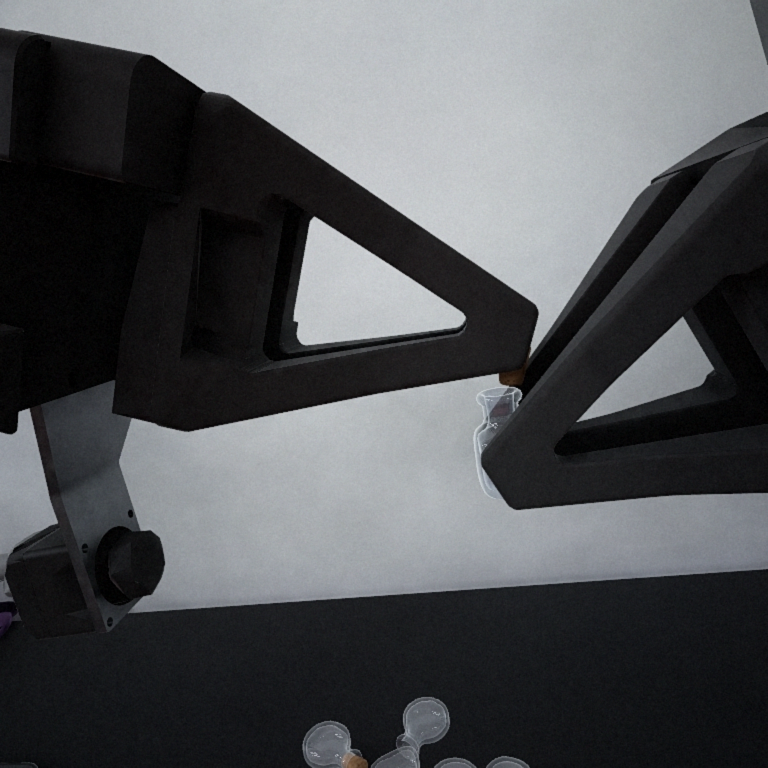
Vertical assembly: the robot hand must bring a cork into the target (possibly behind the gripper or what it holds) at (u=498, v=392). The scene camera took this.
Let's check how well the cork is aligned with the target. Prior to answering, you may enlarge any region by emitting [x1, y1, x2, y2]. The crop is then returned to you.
[460, 340, 560, 440]
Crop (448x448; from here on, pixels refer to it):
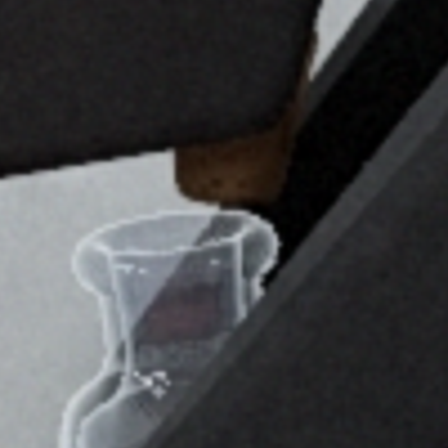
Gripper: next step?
Tilt the cork's rear end 9 deg left and 11 deg toward the camera, pivoting on its bottom. Move the cork 3.0 mm left and 0.7 mm toward the camera. Then push it straight in.
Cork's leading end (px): [227, 204]
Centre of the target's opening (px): [171, 234]
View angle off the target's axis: 77 deg
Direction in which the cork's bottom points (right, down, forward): [-0.05, 1.00, 0.03]
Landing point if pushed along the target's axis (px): [229, 225]
